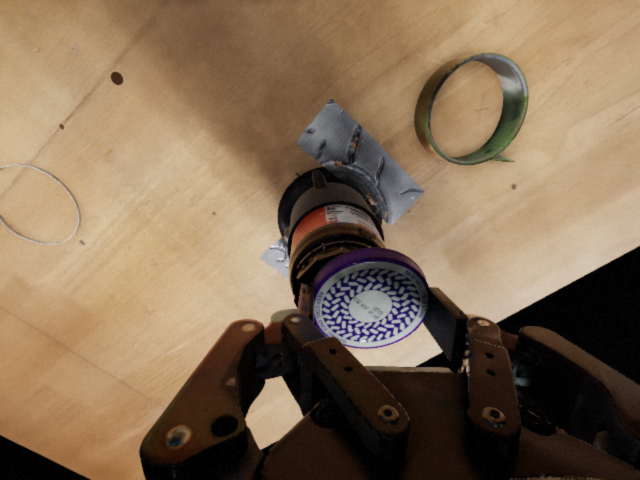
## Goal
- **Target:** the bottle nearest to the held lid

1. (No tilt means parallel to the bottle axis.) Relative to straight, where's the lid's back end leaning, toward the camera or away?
It's leaning away from the camera.
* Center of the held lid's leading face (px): (367, 296)
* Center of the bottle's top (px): (344, 297)
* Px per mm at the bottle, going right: 1.7
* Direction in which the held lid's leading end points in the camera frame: [-0.01, -0.49, 0.87]
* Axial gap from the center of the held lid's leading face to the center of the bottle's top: 4.7 mm
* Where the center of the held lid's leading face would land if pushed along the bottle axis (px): (366, 292)
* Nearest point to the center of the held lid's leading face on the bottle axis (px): (345, 302)
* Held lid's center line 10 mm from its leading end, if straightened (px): (371, 307)
